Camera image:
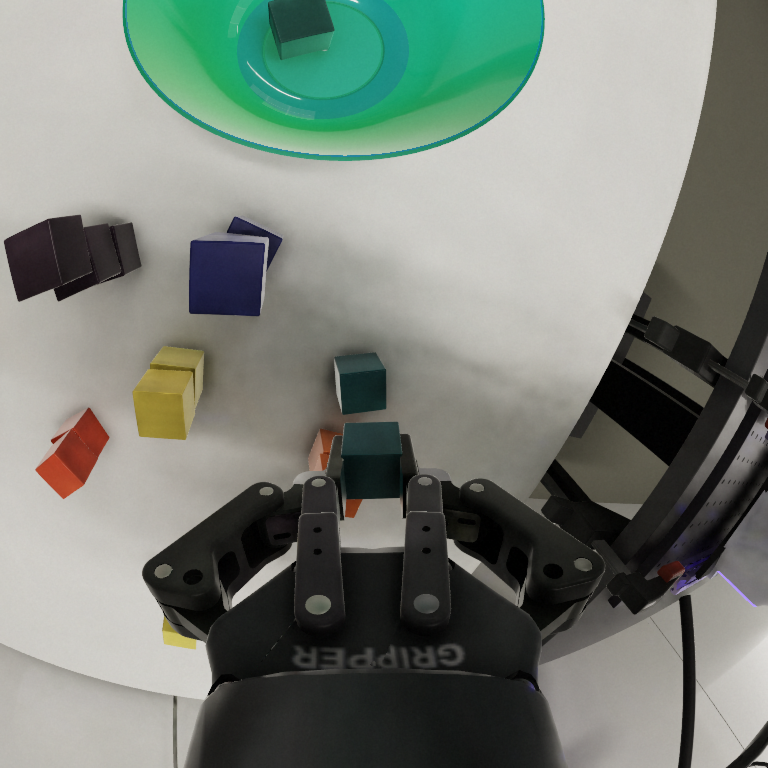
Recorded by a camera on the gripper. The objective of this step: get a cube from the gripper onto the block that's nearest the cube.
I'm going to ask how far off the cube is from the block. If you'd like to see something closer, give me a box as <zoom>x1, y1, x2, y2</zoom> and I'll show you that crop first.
<zoom>280, 340, 460, 520</zoom>
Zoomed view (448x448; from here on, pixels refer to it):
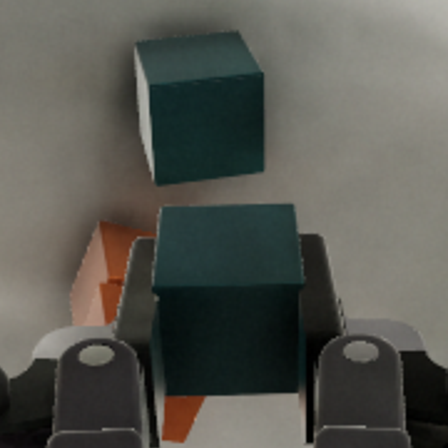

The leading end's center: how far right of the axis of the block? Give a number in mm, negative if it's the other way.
-5.7

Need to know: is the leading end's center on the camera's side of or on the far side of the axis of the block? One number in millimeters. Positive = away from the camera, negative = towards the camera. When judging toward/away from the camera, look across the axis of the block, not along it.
8.2

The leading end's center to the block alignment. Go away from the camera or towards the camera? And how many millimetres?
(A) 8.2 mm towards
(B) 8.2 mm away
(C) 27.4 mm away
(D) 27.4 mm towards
A

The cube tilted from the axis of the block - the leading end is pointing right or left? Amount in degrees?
11° right

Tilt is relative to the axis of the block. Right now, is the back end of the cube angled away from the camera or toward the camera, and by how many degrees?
Toward the camera, 4 degrees

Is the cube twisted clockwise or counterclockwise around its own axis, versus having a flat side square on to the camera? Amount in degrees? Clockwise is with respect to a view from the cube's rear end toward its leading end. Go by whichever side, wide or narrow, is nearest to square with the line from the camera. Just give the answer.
1° counterclockwise
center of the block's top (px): (209, 131)
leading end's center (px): (229, 258)
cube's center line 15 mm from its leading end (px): (229, 306)
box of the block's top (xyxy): [147, 72, 266, 189]
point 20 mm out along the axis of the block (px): (228, 177)
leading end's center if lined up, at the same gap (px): (244, 215)
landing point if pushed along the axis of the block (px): (196, 170)
